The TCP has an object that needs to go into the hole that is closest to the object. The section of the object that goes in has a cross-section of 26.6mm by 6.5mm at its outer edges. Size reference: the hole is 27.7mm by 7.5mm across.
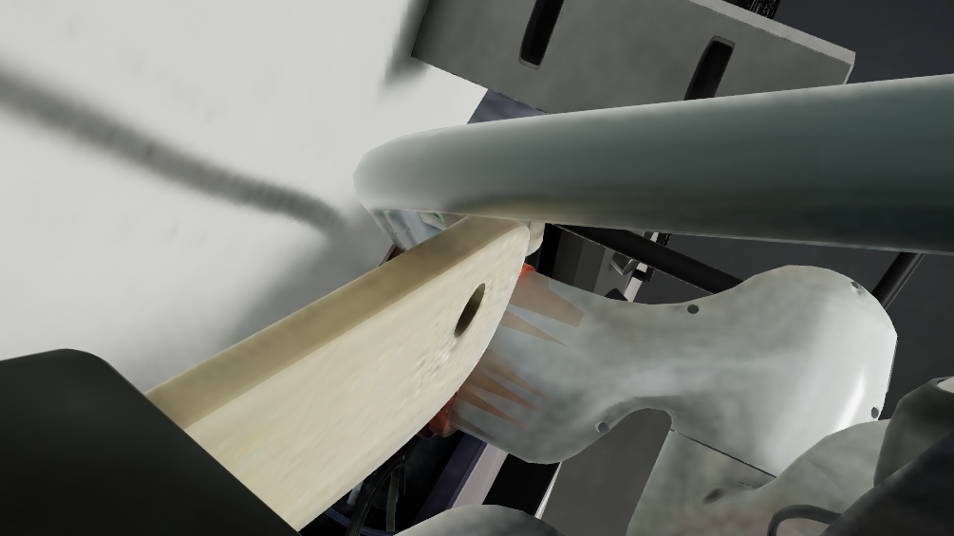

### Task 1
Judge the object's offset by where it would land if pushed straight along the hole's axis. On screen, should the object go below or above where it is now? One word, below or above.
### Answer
below

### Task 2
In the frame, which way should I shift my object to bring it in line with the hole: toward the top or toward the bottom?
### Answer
bottom

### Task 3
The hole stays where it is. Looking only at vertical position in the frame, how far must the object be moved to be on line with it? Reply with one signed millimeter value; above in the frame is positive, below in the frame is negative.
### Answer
-2.7 mm

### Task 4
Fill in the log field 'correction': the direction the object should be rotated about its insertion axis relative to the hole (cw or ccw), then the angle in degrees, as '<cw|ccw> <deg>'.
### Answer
ccw 2

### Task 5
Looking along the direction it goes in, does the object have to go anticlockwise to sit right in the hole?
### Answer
Yes

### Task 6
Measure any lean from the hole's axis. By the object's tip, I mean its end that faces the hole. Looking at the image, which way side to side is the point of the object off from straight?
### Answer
Right

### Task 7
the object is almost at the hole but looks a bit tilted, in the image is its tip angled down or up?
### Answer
its tip is angled down.

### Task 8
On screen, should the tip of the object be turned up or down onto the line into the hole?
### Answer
up
